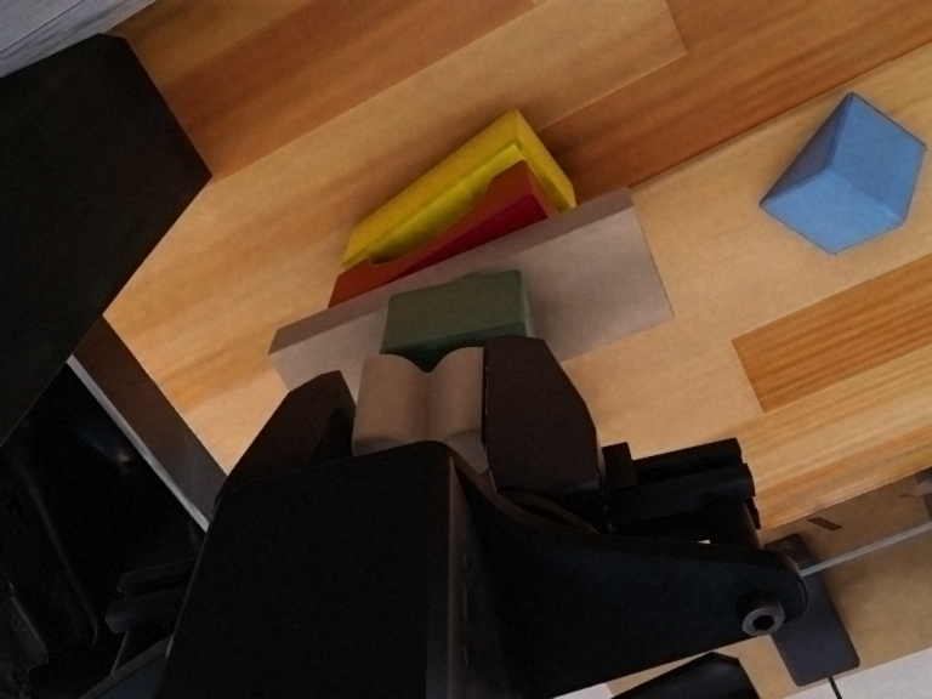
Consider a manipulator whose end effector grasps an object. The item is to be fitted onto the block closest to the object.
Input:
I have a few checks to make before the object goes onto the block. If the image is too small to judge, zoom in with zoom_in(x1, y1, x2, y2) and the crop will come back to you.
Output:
zoom_in(300, 130, 710, 540)
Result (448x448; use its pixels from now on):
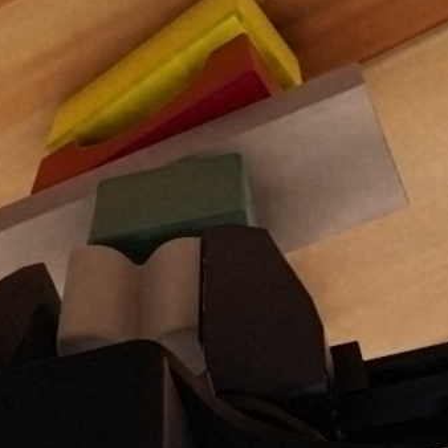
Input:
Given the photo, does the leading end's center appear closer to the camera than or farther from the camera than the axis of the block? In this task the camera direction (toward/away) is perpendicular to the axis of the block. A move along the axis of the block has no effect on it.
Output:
closer
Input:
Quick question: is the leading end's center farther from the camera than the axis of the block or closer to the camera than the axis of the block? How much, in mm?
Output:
closer, 2.9 mm
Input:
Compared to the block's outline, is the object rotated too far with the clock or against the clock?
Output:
with
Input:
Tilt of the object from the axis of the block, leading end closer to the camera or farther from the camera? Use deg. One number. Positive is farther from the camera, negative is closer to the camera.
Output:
-5
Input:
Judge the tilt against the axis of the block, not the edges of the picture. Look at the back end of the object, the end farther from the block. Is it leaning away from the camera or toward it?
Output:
Away
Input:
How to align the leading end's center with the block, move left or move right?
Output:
right
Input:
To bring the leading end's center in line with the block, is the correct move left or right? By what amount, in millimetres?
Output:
right, 6.5 mm
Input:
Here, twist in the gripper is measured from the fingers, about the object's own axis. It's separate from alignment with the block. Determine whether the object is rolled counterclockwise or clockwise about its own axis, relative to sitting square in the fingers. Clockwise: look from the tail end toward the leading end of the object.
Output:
clockwise
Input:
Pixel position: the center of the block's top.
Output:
(180, 297)
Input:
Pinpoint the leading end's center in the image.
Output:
(144, 296)
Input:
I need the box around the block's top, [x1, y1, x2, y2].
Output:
[84, 213, 272, 375]
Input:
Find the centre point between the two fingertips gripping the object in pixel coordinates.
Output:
(144, 297)
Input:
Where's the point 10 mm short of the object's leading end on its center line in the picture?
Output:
(143, 331)
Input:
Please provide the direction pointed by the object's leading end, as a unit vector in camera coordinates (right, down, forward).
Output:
[-0.01, -0.55, 0.84]
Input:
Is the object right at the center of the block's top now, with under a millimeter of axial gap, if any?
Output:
no
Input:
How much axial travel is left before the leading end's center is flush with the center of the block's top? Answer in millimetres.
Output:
4.9 mm
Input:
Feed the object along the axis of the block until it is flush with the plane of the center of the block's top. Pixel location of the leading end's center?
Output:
(145, 282)
